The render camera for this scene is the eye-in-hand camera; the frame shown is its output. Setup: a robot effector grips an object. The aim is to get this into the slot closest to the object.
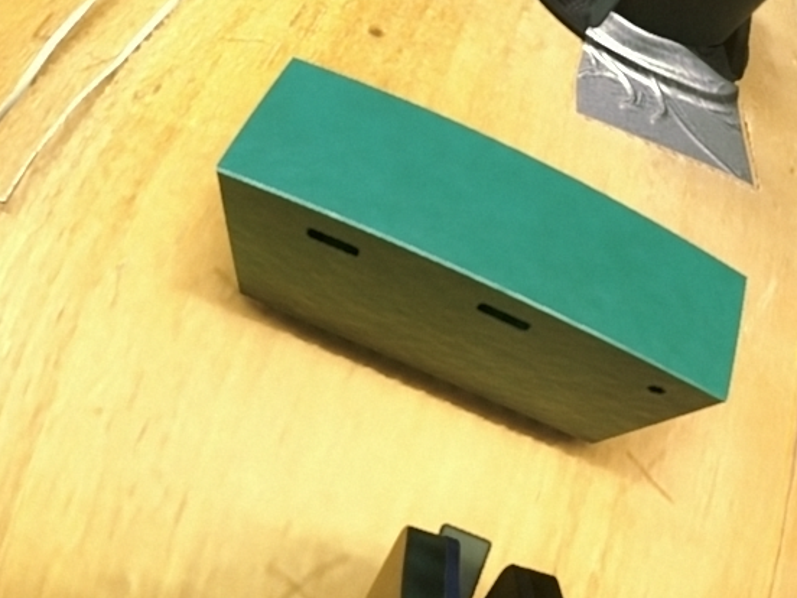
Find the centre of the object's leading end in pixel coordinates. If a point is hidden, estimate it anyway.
(468, 531)

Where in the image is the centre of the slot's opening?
(503, 317)

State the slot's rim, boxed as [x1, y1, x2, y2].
[474, 301, 533, 332]

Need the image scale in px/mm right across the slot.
6.1

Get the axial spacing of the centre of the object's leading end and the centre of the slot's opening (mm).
34.6

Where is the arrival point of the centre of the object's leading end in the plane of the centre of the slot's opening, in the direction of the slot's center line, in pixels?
(539, 323)

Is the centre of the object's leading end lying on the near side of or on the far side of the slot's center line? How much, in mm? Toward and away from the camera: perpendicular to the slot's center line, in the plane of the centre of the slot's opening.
2.3 mm to the near side

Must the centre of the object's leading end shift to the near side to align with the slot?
no

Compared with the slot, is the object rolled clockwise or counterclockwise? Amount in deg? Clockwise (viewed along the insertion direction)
4 deg counterclockwise
